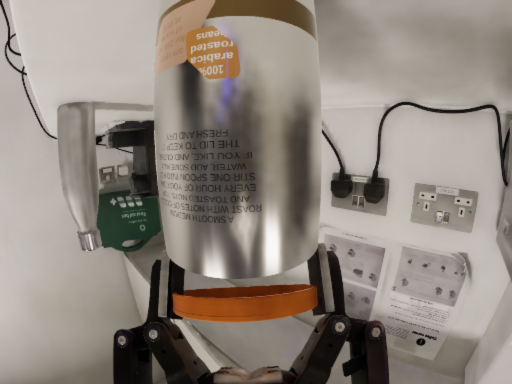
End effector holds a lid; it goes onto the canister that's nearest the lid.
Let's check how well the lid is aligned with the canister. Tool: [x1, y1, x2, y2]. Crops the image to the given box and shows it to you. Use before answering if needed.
[130, 104, 410, 384]
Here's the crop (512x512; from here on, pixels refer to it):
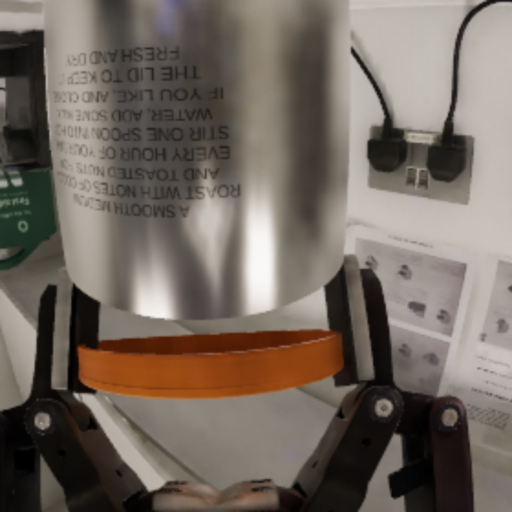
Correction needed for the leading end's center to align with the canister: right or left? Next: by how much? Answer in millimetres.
Left, 0.2 mm
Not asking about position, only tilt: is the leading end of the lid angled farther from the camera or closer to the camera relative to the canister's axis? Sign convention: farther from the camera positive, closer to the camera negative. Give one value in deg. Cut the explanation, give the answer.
31
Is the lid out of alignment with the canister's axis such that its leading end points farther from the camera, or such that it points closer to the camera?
Farther
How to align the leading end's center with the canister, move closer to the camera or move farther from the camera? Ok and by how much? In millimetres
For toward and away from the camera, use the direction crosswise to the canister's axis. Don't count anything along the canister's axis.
Closer, 0.7 mm
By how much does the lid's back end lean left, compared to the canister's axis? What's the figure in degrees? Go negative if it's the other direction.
0
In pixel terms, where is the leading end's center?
(209, 341)
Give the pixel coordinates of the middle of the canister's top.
(204, 245)
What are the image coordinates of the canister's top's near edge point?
(207, 320)
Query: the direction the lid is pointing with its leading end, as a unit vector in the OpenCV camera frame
[-0.06, -0.94, 0.32]
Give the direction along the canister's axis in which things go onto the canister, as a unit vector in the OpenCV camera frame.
[-0.02, -0.98, -0.21]
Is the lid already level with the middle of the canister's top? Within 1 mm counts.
No
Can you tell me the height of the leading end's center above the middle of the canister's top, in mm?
31.1 mm
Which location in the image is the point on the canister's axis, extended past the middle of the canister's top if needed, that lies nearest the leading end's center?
(209, 342)
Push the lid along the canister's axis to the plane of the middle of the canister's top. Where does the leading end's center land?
(205, 244)
